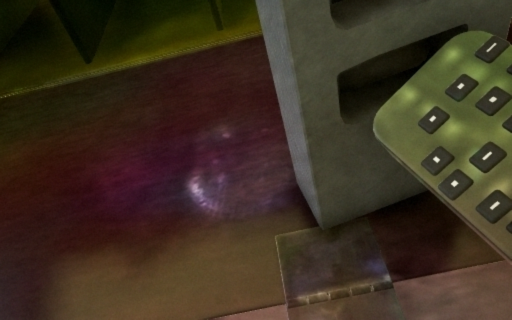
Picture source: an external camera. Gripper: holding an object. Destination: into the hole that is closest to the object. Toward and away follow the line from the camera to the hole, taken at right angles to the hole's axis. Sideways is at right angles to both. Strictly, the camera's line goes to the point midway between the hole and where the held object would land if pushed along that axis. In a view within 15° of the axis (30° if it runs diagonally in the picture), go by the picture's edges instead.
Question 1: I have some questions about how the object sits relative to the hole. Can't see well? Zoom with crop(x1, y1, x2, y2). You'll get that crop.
crop(230, 0, 510, 280)
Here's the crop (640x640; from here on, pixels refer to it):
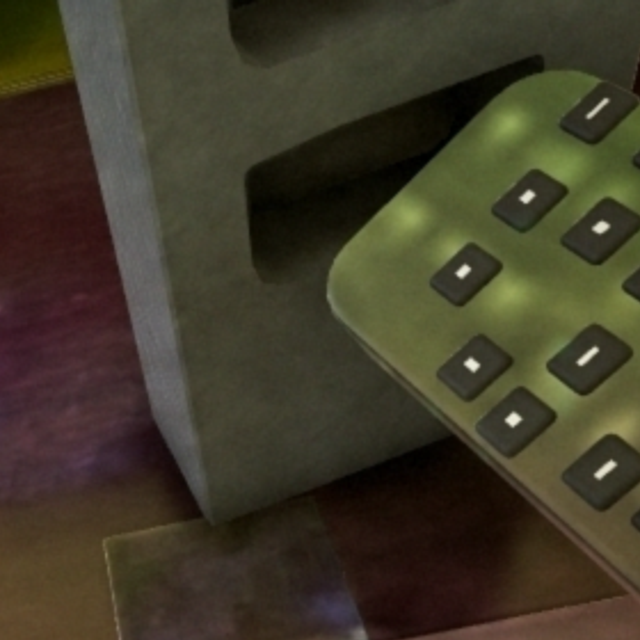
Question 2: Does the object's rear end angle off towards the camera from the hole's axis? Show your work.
Leading end at (433, 201)
20 mm back along its center line: (552, 286)
If it were straight, that would be at (529, 285)
The difference has a component of 19.8 px away from the camera
At about 4.84 px/mm, that's 19.8 / 4.84 = 4.1 mm
Its rear end leans asin(4.1 / 20) = 12° that way, so its leading end points towards the camera
Final answer: no
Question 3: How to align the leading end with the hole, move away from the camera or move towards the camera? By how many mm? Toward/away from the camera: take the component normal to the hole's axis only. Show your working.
Leading end at (433, 201), hole at (393, 179)
Gap along the axis ≈ 10.0 mm
Pushed straight in, it lands at (392, 166)
Its miss has a component of 9.4 px towards the camera
Scale that way ≈ 4.87 px/mm
Offset = 9.4 / 4.87 = 1.9 mm
Final answer: 1.9 mm away
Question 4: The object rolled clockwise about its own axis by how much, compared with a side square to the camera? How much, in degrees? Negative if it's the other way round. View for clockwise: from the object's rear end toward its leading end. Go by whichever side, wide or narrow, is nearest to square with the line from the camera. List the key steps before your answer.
Across its leading end, its midline runs from (339, 292) to (532, 104)
Square to the camera, that would run from (349, 300) to (525, 90)
So it's rolled about 12° clockwise
Final answer: 12
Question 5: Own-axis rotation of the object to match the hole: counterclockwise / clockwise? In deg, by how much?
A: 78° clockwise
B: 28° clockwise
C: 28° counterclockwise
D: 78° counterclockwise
B
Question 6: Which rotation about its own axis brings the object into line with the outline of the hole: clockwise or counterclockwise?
clockwise
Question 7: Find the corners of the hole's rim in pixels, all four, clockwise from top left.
(242, 161), (547, 50), (523, 194), (255, 295)
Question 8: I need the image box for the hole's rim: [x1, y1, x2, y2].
[242, 50, 547, 295]
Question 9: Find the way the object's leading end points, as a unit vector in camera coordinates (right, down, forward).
[-0.47, -0.63, 0.62]
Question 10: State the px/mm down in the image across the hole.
7.4
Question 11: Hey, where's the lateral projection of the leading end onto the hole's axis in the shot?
(432, 214)
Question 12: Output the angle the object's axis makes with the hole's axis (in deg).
13
